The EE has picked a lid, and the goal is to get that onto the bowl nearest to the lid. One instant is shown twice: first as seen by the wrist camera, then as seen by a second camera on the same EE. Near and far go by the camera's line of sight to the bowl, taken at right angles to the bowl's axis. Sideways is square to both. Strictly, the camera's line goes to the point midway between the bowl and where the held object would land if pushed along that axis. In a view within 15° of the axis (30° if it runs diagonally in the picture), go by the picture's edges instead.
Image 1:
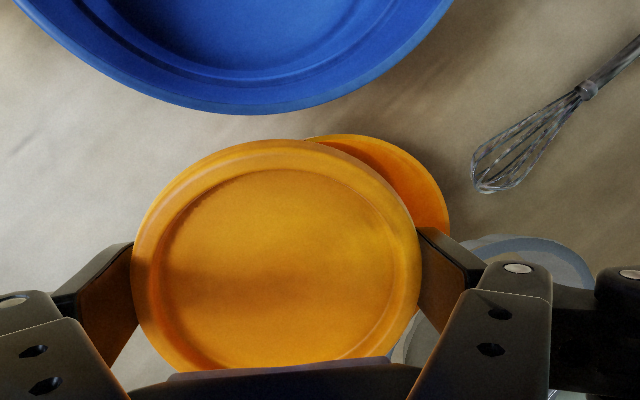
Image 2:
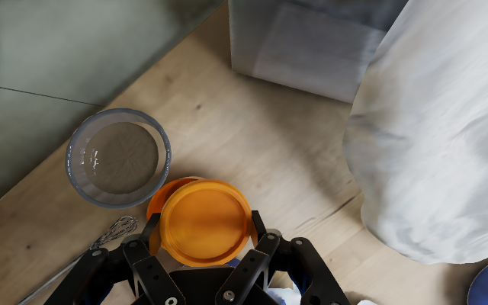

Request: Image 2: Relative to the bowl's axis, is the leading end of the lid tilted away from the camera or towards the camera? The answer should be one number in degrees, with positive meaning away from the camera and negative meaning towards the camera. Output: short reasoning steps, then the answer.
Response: Leading end at (207, 222)
10 mm back along its center line: (207, 228)
If it were straight, that would be at (205, 228)
The difference has a component of 0.6 px towards the camera
At about 1.16 px/mm, that's 0.6 / 1.16 = 0.5 mm
Its tail end leans asin(0.5 / 10) = 3° that way, so its leading end points away from the camera
Final answer: 3
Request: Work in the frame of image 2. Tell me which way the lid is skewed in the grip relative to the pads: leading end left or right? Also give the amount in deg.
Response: Can't tell exactly from this view: probably between 3 degrees left and 26 degrees right. I'd look again from closer, or from another side.
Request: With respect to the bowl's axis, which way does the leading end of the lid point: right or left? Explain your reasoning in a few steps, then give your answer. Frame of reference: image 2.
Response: Leading end at (207, 222)
10 mm back along its center line: (207, 228)
If it were straight, that would be at (205, 228)
The difference has a component of 1.1 px right
At about 1.21 px/mm, that's 1.1 / 1.21 = 0.9 mm
Its tail end leans asin(0.9 / 10) = 5° that way, so its leading end points left
Final answer: left
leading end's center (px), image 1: (280, 277)
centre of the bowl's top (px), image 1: (336, 254)
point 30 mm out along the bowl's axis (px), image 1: (365, 307)
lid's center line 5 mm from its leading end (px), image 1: (280, 286)
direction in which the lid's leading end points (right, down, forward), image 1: [-0.10, -0.33, 0.94]
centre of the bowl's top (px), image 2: (188, 218)
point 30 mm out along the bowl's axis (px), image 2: (179, 234)
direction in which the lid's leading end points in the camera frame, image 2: [-0.14, -0.11, 0.98]
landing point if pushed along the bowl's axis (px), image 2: (208, 217)
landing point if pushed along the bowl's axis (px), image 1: (276, 261)
